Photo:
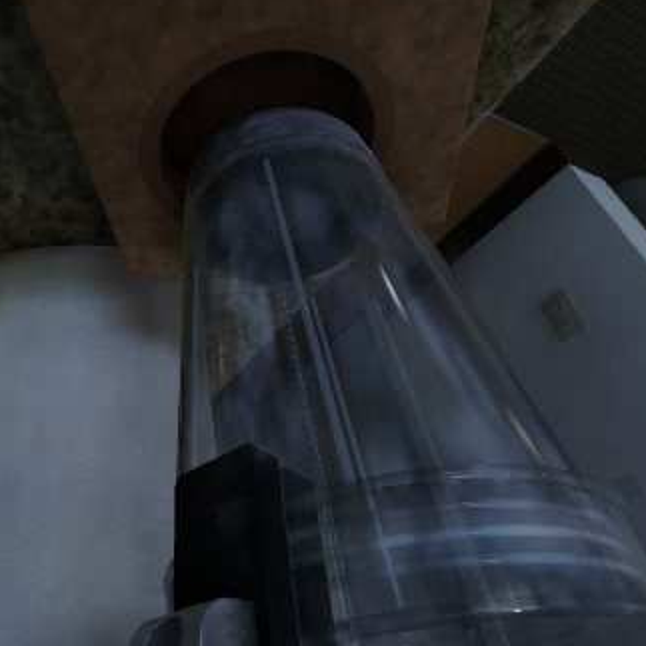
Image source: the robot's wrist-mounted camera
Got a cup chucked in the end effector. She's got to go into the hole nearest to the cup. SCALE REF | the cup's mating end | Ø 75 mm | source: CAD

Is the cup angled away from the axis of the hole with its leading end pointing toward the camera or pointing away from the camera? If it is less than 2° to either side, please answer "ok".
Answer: away
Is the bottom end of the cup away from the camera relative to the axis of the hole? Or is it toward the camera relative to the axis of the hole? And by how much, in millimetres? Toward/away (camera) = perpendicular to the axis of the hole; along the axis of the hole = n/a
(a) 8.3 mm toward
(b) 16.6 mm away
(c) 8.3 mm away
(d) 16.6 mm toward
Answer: b
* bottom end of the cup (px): (276, 185)
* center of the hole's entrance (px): (266, 150)
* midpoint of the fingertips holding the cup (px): (244, 475)
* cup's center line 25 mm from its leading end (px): (288, 228)
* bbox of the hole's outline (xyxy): [159, 50, 374, 227]
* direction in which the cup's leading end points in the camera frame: [-0.07, -0.71, 0.70]
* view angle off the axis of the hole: 39.7°
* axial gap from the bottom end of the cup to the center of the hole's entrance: 1.7 mm
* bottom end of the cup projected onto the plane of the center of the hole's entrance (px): (275, 182)
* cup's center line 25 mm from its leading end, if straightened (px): (289, 230)
